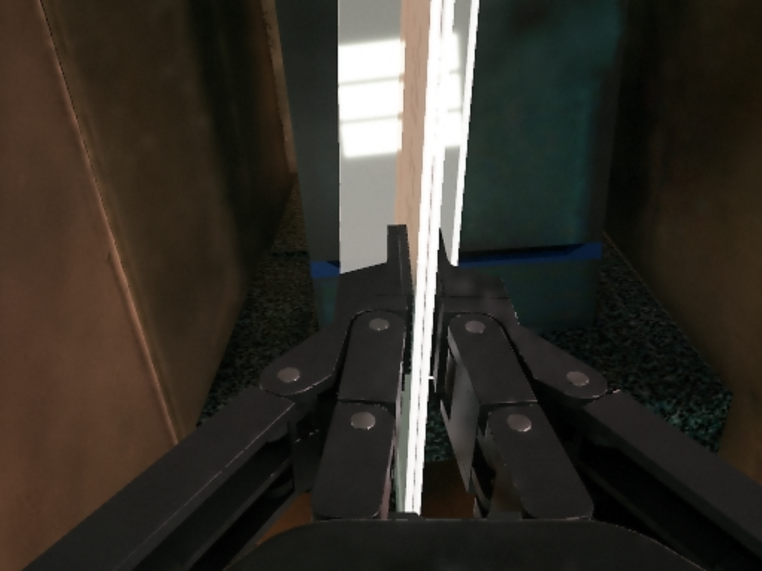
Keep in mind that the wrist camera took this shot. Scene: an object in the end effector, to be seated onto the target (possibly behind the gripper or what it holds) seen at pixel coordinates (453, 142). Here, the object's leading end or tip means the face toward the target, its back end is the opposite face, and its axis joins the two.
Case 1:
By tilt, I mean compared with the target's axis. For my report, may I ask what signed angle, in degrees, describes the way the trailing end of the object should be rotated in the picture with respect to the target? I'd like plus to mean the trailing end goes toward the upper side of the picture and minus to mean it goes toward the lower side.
-2.1°

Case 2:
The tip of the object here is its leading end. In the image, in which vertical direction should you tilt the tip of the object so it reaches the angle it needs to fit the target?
Up

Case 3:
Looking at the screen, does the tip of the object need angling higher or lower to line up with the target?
Higher

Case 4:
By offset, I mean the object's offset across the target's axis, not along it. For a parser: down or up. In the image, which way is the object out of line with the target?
up

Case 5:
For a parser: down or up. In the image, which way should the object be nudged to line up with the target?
down

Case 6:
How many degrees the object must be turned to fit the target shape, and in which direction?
5.1° counterclockwise

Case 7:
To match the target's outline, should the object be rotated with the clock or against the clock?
against

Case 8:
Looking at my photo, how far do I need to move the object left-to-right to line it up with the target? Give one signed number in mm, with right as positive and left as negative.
+27.7 mm

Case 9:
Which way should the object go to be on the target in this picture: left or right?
right

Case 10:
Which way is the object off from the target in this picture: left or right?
left
